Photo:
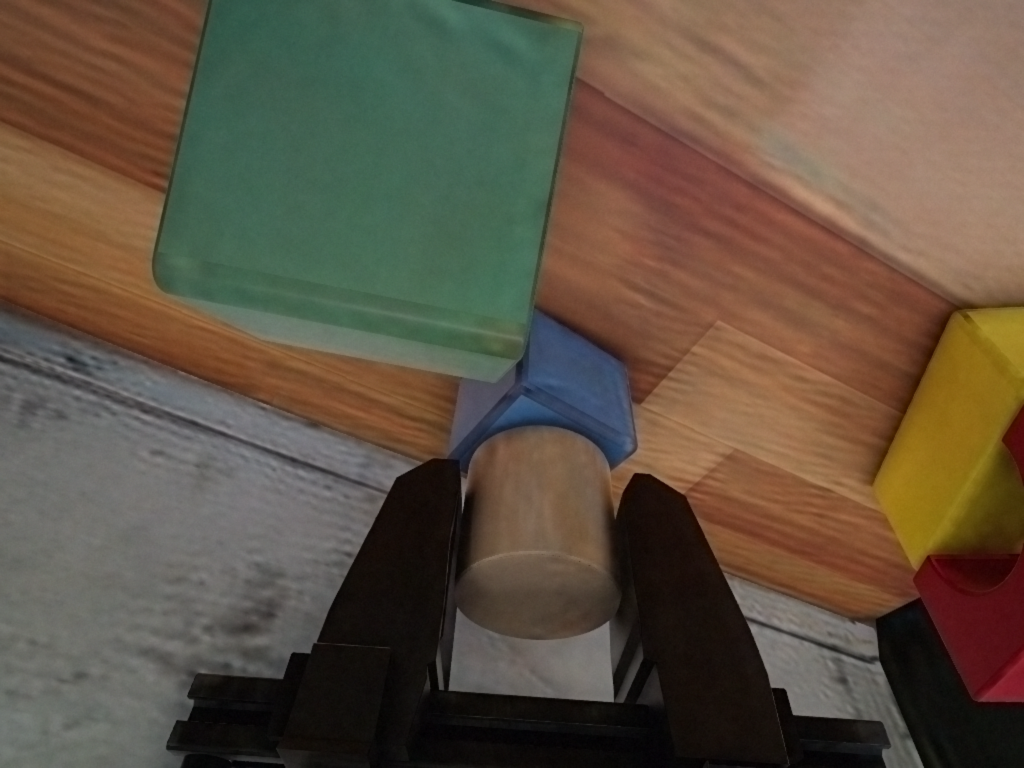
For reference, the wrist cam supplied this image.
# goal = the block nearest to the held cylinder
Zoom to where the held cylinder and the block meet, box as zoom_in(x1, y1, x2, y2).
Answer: zoom_in(350, 290, 710, 650)
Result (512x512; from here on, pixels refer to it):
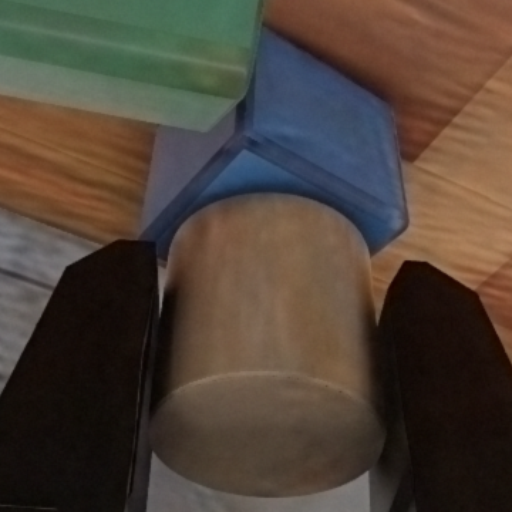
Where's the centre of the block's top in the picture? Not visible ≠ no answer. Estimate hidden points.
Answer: (270, 240)
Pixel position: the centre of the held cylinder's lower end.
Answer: (268, 260)
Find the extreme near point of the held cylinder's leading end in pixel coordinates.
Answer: (270, 189)
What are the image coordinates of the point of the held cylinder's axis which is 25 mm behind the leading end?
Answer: (265, 414)
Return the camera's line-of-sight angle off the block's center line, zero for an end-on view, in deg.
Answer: 48°
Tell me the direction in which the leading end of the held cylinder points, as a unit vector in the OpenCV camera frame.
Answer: [0.05, -0.66, 0.75]
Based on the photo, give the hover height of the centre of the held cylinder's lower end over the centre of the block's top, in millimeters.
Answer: 1.9 mm
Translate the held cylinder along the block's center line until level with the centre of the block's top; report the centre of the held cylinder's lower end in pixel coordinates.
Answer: (268, 250)
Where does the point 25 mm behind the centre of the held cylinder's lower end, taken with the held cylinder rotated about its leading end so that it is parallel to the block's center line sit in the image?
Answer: (265, 414)
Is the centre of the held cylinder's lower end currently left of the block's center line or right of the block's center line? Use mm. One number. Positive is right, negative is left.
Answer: -0.1
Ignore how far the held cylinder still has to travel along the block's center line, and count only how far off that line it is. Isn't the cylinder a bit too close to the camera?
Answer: No
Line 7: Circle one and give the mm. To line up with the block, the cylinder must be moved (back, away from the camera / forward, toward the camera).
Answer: Forward, toward the camera, 2.4 mm
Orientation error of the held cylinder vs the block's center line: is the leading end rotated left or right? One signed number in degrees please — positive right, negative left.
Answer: 0
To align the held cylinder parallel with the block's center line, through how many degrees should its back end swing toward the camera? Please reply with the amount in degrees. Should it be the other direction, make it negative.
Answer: 0
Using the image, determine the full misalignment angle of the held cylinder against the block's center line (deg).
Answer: 0°
